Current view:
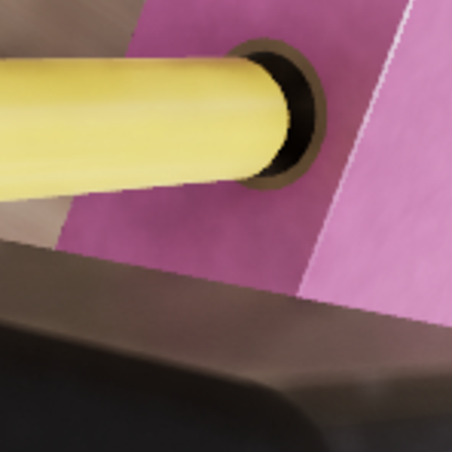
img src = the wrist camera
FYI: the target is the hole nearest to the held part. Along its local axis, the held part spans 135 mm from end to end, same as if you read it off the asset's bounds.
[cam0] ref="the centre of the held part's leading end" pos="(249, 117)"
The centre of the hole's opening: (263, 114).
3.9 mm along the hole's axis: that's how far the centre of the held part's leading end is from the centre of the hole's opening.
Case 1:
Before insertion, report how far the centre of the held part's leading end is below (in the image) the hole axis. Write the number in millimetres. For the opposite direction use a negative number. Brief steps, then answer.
Leading end at (249, 117), hole at (263, 114)
Gap along the axis ≈ 3.9 mm
Pushed straight in, it lands at (266, 116)
Its miss has a component of 2.9 px toward the bottom of the picture
Scale that way ≈ 8.07 px/mm
Offset = 2.9 / 8.07 = 0.4 mm
Answer: 0.4

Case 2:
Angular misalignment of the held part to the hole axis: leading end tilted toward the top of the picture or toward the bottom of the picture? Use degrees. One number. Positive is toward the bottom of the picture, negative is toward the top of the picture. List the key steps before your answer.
Leading end at (249, 117)
30 mm back along its center line: (102, 127)
If it were straight, that would be at (100, 124)
The difference has a component of 2.5 px toward the bottom of the picture
At about 9.01 px/mm, that's 2.5 / 9.01 = 0.3 mm
Its tail end leans asin(0.3 / 30) = 1° that way, so its leading end points toward the top of the picture
Answer: -1

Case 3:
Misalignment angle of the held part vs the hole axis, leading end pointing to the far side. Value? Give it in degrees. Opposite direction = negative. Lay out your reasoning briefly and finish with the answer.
If it were straight, the held part would be seen about 34° from end-on
It's seen about 33° from end-on
Its tail end leans 34 - 33 = 1° to the near side, so its leading end points to the far side
Answer: 1

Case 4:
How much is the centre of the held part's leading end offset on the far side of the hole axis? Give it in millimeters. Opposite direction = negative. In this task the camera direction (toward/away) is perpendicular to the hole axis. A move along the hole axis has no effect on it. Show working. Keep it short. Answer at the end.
Leading end at (249, 117), hole at (263, 114)
Gap along the axis ≈ 3.9 mm
Pushed straight in, it lands at (266, 116)
Its miss has a component of 2.6 px to the near side
Scale that way ≈ 6.65 px/mm
Offset = 2.6 / 6.65 = 0.4 mm
Answer: -0.4
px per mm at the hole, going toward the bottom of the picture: 8.1
